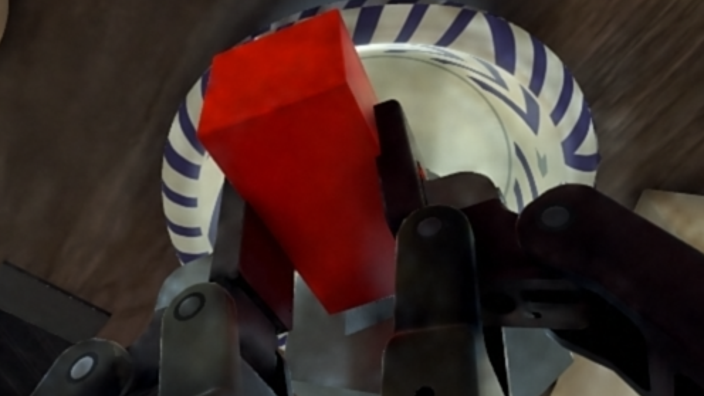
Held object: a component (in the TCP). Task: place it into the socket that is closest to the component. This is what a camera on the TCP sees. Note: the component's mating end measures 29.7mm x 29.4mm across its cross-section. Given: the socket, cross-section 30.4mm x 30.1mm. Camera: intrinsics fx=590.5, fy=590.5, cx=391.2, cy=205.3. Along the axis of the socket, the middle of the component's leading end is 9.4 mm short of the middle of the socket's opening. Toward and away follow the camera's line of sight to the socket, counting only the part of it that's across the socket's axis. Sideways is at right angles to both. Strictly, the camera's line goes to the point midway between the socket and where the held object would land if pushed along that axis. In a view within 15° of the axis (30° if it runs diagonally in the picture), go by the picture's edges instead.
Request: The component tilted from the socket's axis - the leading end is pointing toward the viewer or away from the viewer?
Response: away

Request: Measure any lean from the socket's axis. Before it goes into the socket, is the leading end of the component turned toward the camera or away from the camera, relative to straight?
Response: away

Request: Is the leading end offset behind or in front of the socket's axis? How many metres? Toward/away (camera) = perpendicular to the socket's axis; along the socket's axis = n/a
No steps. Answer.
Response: in front, 0.002 m

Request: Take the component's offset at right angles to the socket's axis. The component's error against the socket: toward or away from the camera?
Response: Toward

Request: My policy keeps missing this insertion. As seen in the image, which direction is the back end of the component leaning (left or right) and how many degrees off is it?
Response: Right, 3.8 degrees

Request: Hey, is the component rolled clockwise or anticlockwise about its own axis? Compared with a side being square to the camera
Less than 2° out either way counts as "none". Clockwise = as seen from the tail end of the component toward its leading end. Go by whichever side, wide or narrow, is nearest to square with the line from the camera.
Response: clockwise

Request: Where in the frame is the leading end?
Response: (378, 255)

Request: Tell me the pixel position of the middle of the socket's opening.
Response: (394, 276)

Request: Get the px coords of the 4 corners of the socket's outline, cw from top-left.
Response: (347, 262), (438, 222), (450, 292), (343, 336)

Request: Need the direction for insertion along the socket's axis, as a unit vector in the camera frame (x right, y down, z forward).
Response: [0.47, 0.73, 0.50]

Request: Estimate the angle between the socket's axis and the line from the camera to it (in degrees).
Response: 54.3°

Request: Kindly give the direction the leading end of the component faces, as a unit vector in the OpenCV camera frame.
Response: [0.33, 0.67, 0.67]

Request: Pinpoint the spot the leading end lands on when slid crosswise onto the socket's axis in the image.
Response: (377, 252)

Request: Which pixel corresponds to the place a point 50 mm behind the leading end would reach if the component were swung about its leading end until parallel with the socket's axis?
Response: (268, 99)

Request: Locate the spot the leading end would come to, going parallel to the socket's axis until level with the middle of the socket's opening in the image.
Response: (395, 279)

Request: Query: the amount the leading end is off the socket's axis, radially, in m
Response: 0.002 m
